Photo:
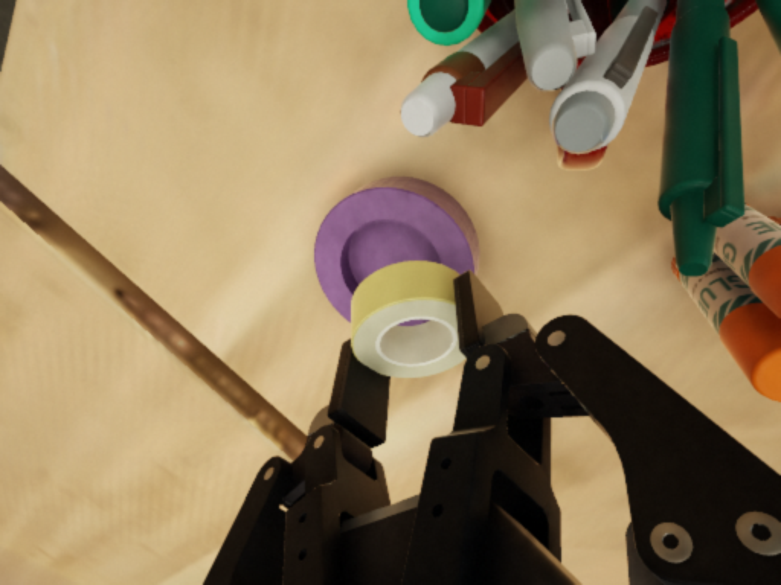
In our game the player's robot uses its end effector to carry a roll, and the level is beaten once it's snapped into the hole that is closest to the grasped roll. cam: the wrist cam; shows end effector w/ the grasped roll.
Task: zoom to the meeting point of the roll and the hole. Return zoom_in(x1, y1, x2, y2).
zoom_in(270, 120, 620, 470)
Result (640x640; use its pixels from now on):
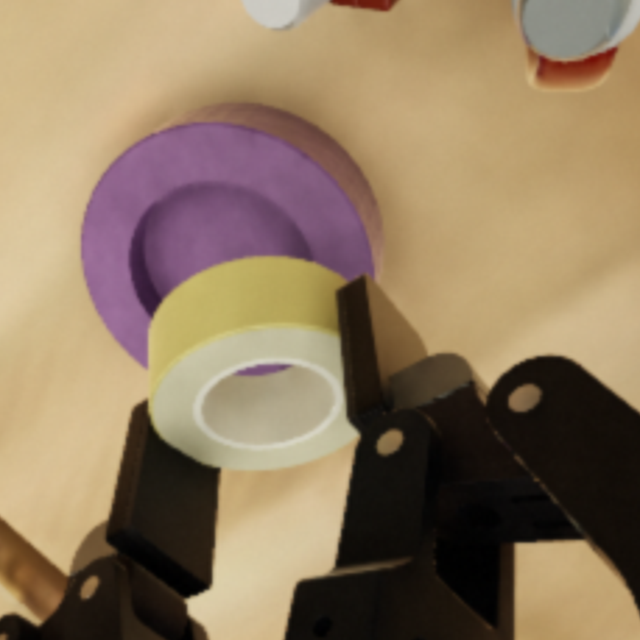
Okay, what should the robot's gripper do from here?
Swing the roll's back end 20° to the left and 19° toward the top of the picture, pivoting on its leading end. Shift the roll 21 mm to the left and 7 mm toward the bottom of the picture. Then slide it straight in.
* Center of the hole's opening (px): (219, 275)
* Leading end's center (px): (258, 336)
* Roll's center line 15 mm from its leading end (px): (266, 393)
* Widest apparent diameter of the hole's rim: 194 px
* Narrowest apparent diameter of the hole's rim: 169 px
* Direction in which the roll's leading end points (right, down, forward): [-0.07, -0.72, 0.69]
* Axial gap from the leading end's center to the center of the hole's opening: 42 mm
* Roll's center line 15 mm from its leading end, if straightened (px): (238, 372)
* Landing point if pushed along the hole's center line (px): (298, 259)
